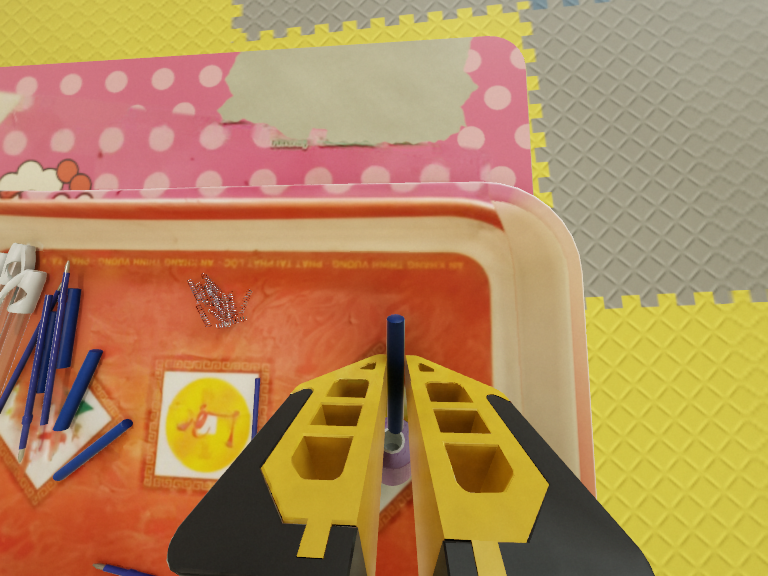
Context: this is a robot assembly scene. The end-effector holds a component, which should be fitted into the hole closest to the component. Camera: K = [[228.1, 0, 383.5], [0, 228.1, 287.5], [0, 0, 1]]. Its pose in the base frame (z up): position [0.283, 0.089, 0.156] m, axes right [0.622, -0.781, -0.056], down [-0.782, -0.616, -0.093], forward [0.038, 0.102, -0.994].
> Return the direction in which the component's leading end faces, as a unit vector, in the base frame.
[-0.71, -0.55, -0.44]

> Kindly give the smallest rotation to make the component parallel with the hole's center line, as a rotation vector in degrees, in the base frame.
[3, -4, 0]

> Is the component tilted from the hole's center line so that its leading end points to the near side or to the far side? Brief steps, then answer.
If it were straight, the component would be seen about 33° from end-on
It's seen about 38° from end-on
Its rear end leans 38 - 33 = 5° to the far side, so its leading end points to the near side
Answer: Near side

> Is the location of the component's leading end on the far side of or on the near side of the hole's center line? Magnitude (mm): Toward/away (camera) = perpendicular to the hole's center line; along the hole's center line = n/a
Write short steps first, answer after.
Leading end at (395, 427), hole at (392, 439)
Gap along the axis ≈ 13.3 mm
Pushed straight in, it lands at (395, 445)
Its miss has a component of 5.5 px to the near side
Scale that way ≈ 2.2 px/mm
Offset = 5.5 / 2.2 = 2.5 mm
Answer: 2.5 mm to the near side

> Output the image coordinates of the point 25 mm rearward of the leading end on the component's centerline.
(395, 383)

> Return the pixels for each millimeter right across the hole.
2.1

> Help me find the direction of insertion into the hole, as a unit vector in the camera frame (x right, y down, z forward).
[0.01, 0.90, 0.43]

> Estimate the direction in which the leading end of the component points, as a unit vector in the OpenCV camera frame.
[0.02, 0.94, 0.35]
